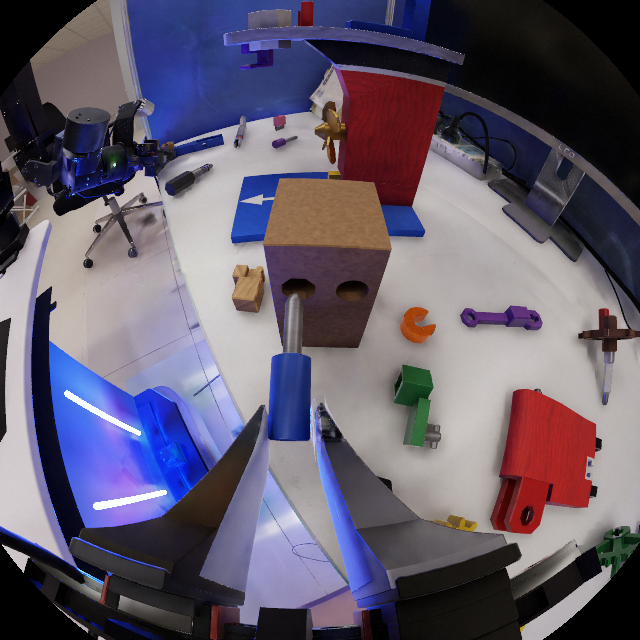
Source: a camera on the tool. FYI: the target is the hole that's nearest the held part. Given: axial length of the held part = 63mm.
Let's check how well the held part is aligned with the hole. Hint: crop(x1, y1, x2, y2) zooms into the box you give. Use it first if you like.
crop(180, 180, 400, 400)
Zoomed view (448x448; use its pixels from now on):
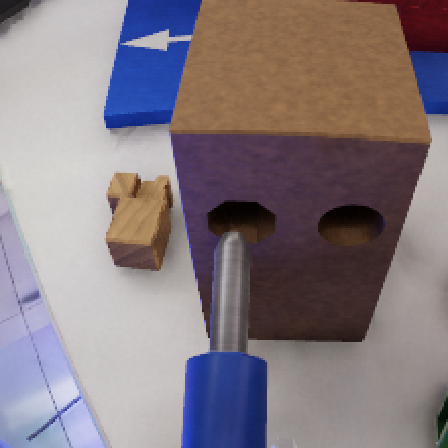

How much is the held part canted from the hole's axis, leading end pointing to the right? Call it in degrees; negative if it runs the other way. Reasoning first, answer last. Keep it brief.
Leading end at (233,236)
30 mm back along its center line: (227,365)
If it were straight, that would be at (224,359)
The difference has a component of 3.3 px to the right
At about 5.02 px/mm, that's 3.3 / 5.02 = 0.7 mm
Its tail end leans asin(0.7 / 30) = 1° that way, so its leading end points to the left
Final answer: -1

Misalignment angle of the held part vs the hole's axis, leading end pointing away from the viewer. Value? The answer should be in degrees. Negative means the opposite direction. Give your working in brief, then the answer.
If it were straight, the held part would be seen about 53° from end-on
It's seen about 60° from end-on
Its tail end leans 60 - 53 = 7° away from the viewer, so its leading end points toward the viewer
Final answer: -7

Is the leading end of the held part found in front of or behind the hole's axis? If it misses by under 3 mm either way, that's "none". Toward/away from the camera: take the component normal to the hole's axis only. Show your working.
Leading end at (233,236), hole at (241,222)
Gap along the axis ≈ 11.2 mm
Pushed straight in, it lands at (237,198)
Its miss has a component of 24.3 px toward the viewer
Scale that way ≈ 2.61 px/mm
Offset = 24.3 / 2.61 = 9.3 mm
Final answer: in front

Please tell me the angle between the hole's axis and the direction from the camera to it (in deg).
52 degrees

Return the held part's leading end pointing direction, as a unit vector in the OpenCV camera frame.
[0.00, -0.91, 0.42]

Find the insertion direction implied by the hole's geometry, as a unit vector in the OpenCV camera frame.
[0.01, -0.85, 0.53]
